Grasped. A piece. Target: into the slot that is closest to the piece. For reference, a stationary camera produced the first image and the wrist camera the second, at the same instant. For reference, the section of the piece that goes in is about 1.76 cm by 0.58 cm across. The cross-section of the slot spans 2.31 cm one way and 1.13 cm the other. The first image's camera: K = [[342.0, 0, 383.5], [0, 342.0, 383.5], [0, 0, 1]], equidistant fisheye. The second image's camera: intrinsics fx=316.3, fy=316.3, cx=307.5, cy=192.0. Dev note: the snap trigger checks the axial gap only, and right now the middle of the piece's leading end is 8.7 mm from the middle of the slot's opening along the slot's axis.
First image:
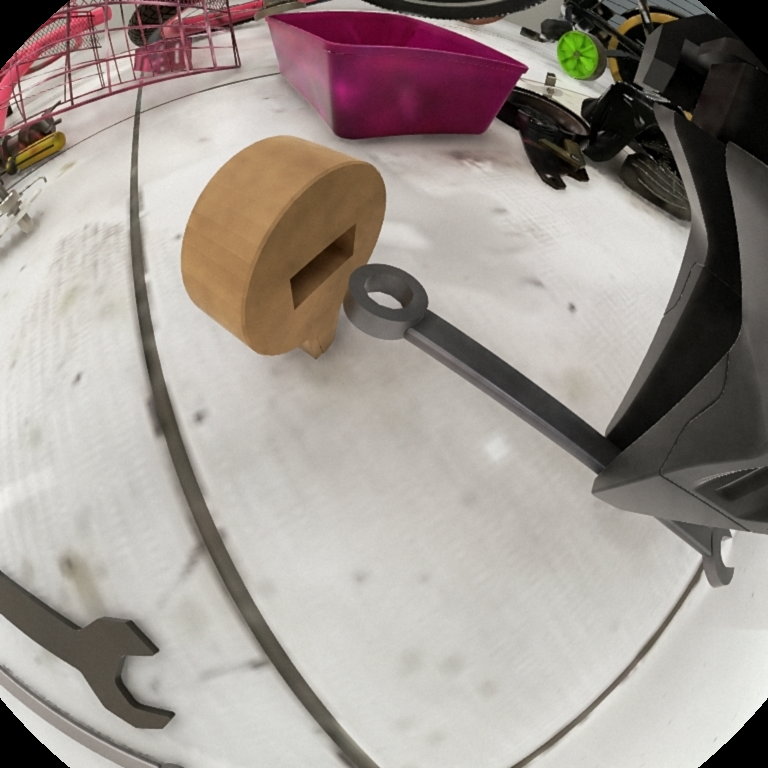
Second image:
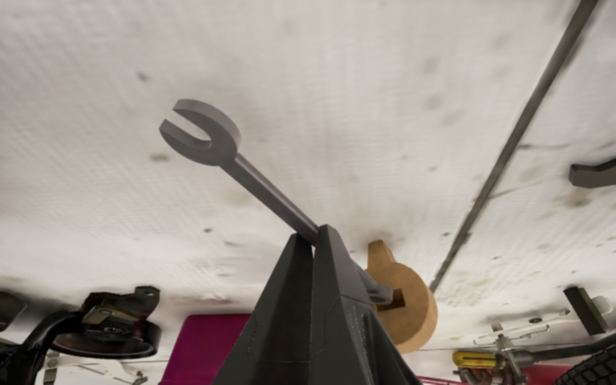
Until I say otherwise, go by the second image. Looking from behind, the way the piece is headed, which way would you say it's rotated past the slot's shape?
Clockwise.
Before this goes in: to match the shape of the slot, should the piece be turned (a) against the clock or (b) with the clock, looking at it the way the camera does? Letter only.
a
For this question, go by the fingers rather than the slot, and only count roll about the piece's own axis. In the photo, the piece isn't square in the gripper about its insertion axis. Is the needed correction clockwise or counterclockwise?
Counterclockwise
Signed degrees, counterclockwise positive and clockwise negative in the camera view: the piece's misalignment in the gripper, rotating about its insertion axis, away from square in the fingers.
-8°
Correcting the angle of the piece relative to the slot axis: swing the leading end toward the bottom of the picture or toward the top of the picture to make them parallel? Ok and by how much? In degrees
up, 2°
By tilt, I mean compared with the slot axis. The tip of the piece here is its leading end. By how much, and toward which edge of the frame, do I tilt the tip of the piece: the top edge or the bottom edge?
2° toward the top edge
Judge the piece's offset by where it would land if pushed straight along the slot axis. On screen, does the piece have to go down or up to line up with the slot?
Up
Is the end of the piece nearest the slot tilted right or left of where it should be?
right
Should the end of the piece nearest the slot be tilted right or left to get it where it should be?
left
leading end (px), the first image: [352, 279]
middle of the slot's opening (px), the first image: [325, 265]
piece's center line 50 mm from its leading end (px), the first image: [542, 404]
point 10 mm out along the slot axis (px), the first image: [359, 285]
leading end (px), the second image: [382, 299]
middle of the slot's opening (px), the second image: [385, 301]
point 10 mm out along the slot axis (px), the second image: [379, 295]
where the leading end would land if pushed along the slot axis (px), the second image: [387, 304]
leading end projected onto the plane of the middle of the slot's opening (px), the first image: [321, 261]
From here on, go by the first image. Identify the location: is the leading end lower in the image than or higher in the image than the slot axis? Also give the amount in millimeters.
0 mm
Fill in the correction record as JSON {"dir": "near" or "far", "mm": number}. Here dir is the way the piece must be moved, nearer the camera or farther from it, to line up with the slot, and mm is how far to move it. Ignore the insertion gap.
{"dir": "far", "mm": 3}
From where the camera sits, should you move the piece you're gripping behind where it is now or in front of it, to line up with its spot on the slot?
Behind
